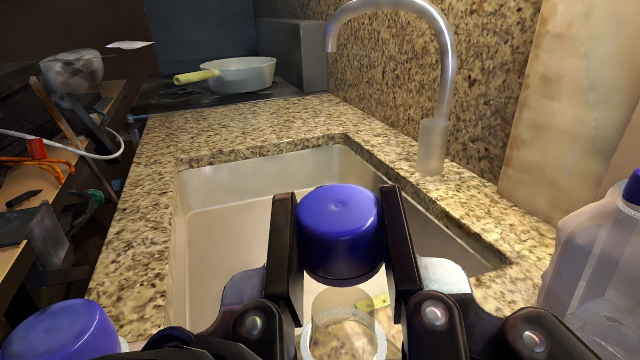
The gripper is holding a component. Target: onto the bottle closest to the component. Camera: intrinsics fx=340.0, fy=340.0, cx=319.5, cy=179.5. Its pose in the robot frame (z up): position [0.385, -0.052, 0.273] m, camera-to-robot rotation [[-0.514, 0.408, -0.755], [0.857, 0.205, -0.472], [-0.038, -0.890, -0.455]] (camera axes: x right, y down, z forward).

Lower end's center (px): (342, 254)
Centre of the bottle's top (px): (342, 306)
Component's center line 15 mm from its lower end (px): (339, 221)
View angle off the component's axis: 45°
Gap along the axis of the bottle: 19.1 mm
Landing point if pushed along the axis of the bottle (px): (342, 295)
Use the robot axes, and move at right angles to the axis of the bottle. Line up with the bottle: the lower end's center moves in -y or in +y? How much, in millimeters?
2.6 mm +y
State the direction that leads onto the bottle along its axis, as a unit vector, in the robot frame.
[0.00, 0.00, -1.00]
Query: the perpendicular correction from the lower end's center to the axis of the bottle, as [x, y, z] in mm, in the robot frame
[5.0, 2.6, 0.0]
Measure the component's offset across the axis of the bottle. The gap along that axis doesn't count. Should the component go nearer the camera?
Yes
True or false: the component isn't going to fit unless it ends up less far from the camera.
True
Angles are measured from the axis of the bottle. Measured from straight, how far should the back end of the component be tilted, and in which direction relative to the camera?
6°, away from the camera
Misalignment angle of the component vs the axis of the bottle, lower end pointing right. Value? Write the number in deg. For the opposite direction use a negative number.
+4
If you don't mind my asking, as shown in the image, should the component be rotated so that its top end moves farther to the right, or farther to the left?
Its top end should move 4° farther to the right.
